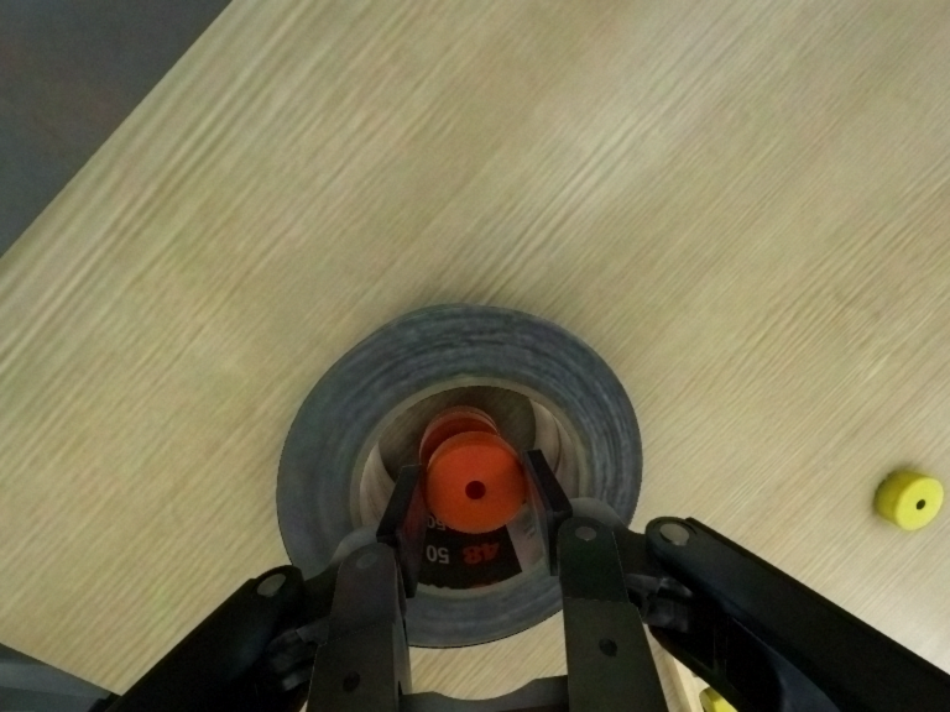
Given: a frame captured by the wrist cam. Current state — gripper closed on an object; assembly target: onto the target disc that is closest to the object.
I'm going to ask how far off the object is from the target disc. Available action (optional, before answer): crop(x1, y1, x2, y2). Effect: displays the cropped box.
crop(380, 370, 560, 550)
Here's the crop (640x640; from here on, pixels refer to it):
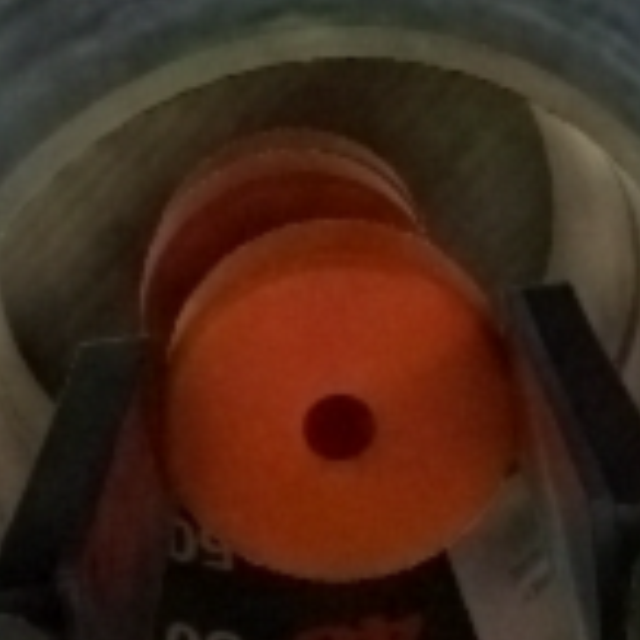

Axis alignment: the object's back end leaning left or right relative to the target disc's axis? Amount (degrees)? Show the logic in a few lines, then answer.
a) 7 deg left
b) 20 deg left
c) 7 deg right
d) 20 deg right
Leading end at (336, 372)
10 mm back along its center line: (339, 425)
If it were straight, that would be at (352, 424)
The difference has a component of 13.2 px left
At about 9.91 px/mm, that's 13.2 / 9.91 = 1.3 mm
Its back end leans asin(1.3 / 10) = 7° that way, so its leading end points right
Answer: a

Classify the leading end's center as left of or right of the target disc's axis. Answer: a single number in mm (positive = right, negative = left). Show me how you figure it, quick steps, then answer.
Leading end at (336, 372), target disc at (296, 320)
Gap along the axis ≈ 11.9 mm
Pushed straight on, it lands at (321, 319)
Its miss has a component of 23.9 px right
Scale that way ≈ 8.4 px/mm
Offset = 23.9 / 8.4 = 2.8 mm
Answer: 2.8

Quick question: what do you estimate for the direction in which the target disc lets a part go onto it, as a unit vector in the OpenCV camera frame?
[-0.16, -0.18, 0.97]

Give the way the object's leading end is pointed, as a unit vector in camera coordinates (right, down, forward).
[-0.02, -0.19, 0.98]
